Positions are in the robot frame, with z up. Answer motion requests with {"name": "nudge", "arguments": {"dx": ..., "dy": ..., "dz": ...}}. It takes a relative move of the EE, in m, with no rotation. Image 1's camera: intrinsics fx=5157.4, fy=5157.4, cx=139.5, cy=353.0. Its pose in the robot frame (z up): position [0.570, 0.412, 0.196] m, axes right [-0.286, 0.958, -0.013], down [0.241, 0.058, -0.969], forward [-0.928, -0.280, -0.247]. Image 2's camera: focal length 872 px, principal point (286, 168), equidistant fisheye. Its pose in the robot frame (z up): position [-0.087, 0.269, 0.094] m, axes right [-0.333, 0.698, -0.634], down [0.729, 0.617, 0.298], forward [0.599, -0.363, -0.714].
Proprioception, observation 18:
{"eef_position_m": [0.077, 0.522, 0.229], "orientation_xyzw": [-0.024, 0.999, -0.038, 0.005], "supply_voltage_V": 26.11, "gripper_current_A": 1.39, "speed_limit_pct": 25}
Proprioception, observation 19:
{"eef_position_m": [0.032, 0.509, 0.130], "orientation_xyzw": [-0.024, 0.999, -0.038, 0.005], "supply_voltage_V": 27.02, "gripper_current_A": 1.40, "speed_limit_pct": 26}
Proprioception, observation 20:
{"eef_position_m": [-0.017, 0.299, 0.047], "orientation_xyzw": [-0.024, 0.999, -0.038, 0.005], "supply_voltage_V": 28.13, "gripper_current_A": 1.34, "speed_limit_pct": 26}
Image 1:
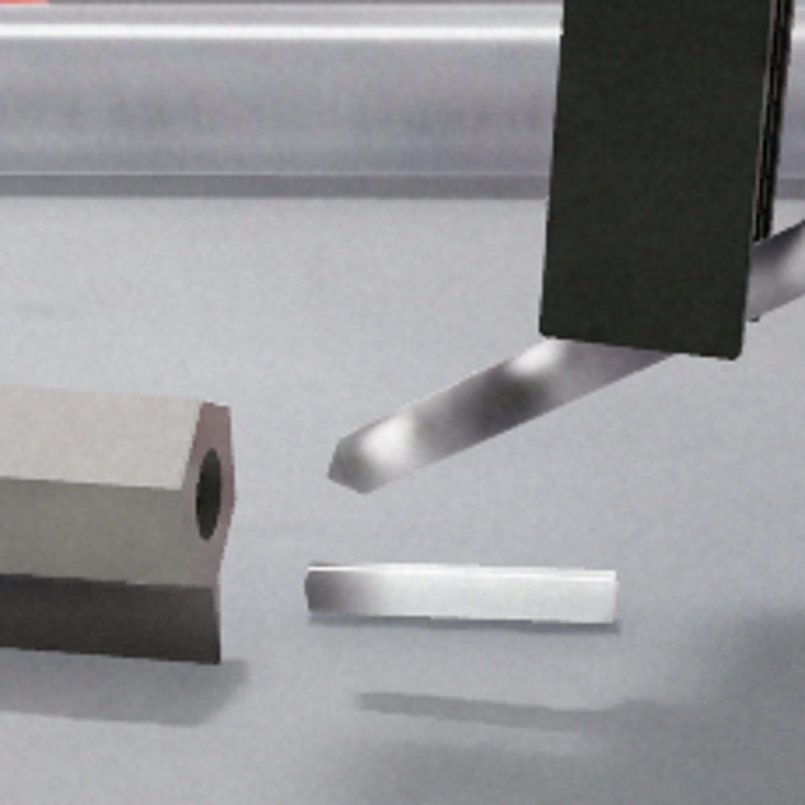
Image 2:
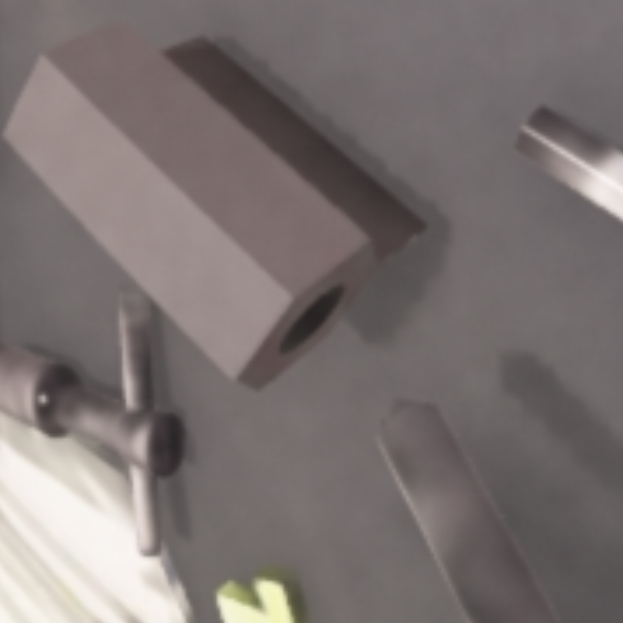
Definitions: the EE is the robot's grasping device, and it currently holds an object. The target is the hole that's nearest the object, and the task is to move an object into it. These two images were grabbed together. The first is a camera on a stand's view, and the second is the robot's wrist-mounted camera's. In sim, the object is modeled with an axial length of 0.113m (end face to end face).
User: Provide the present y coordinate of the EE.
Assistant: 0.299
